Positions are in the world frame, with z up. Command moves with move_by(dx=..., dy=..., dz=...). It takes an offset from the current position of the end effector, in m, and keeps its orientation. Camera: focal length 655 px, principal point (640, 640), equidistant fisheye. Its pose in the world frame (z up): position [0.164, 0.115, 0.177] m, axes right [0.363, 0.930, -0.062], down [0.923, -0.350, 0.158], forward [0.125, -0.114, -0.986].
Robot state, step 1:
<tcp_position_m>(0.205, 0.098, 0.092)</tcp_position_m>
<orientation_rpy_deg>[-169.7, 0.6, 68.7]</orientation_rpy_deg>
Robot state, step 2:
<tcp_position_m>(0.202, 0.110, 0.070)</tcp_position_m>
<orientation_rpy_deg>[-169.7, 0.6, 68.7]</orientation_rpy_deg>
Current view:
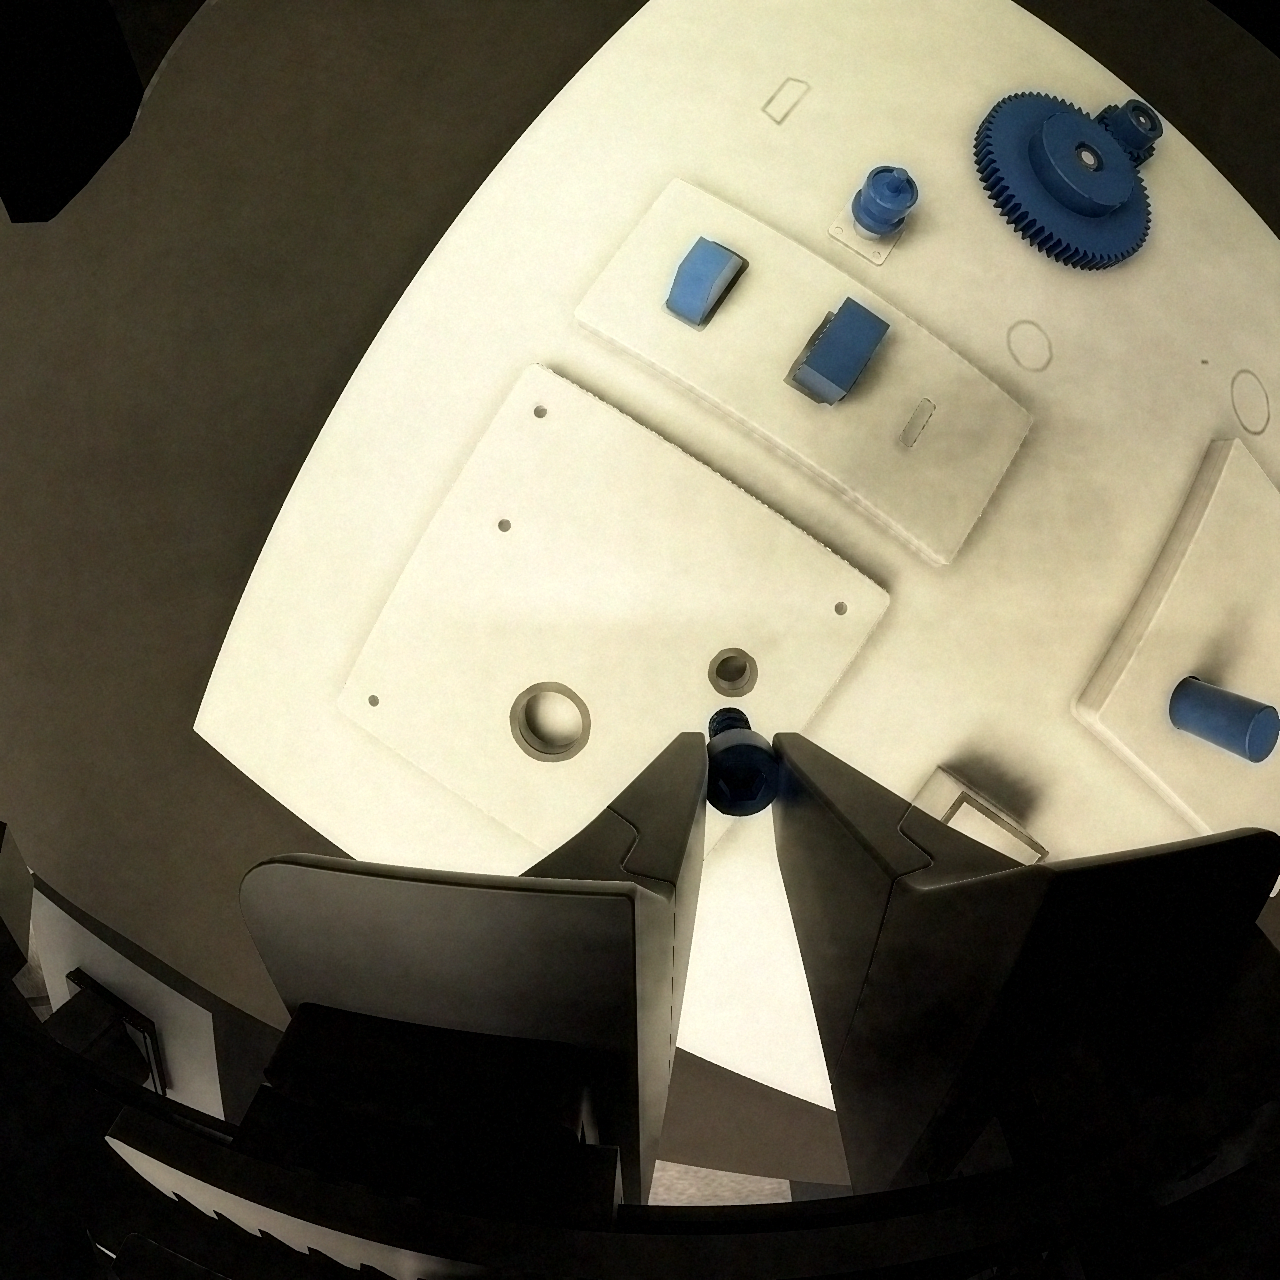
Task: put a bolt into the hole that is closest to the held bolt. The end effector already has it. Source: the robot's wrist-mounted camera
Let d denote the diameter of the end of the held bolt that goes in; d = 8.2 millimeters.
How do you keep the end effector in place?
move_by(dx=0.000, dy=0.000, dz=0.000)

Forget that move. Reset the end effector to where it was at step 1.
move_by(dx=0.003, dy=-0.012, dz=0.022)
